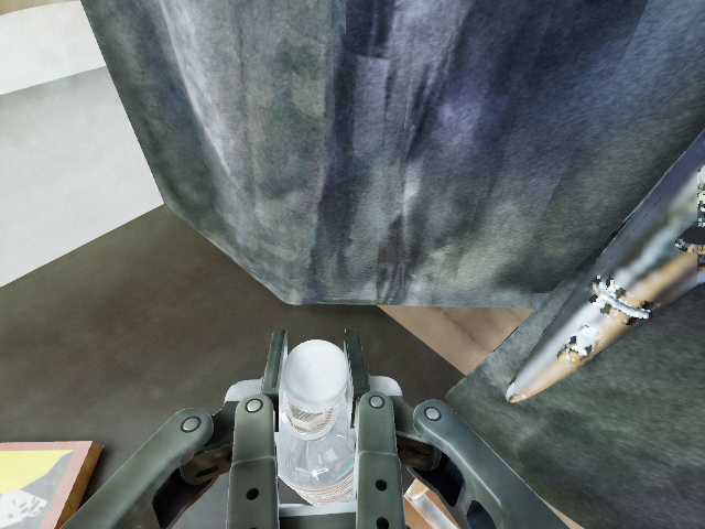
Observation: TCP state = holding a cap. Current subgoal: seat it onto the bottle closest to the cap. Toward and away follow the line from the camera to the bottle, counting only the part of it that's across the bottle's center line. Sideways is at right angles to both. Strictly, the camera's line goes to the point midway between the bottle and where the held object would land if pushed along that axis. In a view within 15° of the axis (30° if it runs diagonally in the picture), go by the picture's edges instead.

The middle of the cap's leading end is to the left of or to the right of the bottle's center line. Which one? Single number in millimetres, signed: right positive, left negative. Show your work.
Lower end at [315, 379], bottle at [307, 401]
Gap along the axis ≈ 29.3 mm
Pushed straight on, it lands at [321, 400]
Its miss has a component of 13.9 px right
Scale that way ≈ 2.0 px/mm
Offset = 13.9 / 2.0 = 7.0 mm
Final answer: 7.0
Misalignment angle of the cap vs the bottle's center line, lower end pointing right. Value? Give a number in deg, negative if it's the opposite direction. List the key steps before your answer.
Lower end at [315, 379]
10 mm back along its center line: [316, 371]
If it were straight, that would be at [313, 371]
The difference has a component of 2.9 px right
At about 2.4 px/mm, that's 2.9 / 2.4 = 1.2 mm
Its upper end leans asin(1.2 / 10) = 7° that way, so its lower end points left
Final answer: -7
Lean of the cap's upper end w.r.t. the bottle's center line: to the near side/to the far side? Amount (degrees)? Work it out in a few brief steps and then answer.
Lower end at [315, 379]
10 mm back along its center line: [316, 371]
If it were straight, that would be at [313, 371]
The difference has a component of 1.2 px to the near side
At about 2.23 px/mm, that's 1.2 / 2.23 = 0.5 mm
Its upper end leans asin(0.5 / 10) = 3° that way, so its lower end points to the far side
Final answer: 3 degrees to the near side
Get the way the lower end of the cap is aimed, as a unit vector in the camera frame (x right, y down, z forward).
[-0.11, 0.63, 0.77]
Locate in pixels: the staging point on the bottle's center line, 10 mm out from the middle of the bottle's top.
[304, 394]
